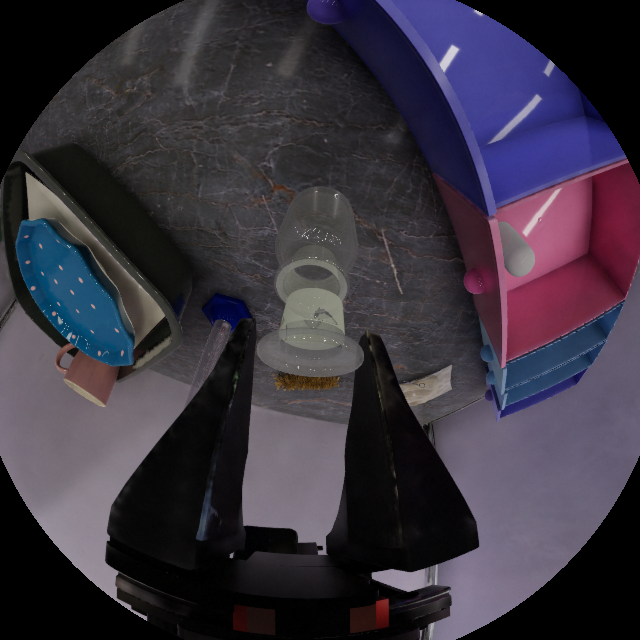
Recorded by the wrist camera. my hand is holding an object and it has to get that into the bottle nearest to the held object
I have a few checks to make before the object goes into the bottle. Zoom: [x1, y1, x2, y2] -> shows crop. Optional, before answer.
[230, 240, 390, 400]
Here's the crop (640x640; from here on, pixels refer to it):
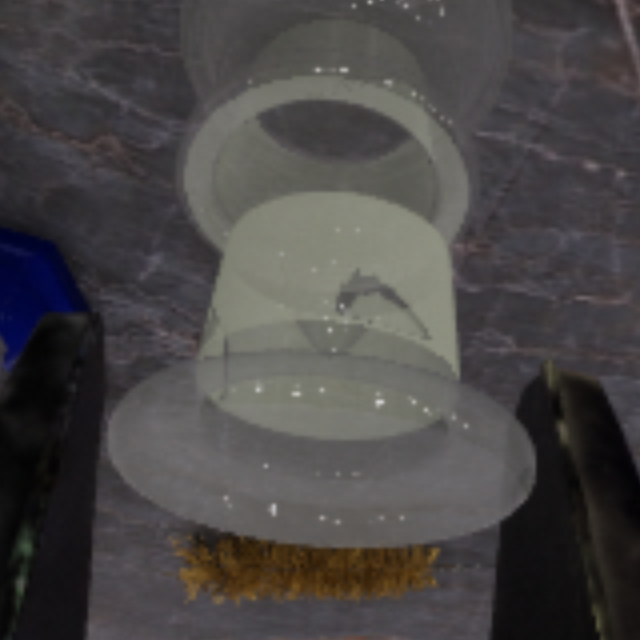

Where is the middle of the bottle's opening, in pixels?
(324,194)

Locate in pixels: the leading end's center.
(338,260)

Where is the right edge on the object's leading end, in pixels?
(450,271)

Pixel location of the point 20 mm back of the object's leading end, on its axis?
(322,447)

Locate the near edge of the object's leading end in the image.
(347,191)

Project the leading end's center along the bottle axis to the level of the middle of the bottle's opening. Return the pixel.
(346,177)

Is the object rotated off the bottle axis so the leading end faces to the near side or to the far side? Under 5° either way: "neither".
near side

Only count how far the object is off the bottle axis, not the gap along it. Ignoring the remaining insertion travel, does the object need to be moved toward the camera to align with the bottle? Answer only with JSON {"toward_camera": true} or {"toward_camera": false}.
{"toward_camera": false}
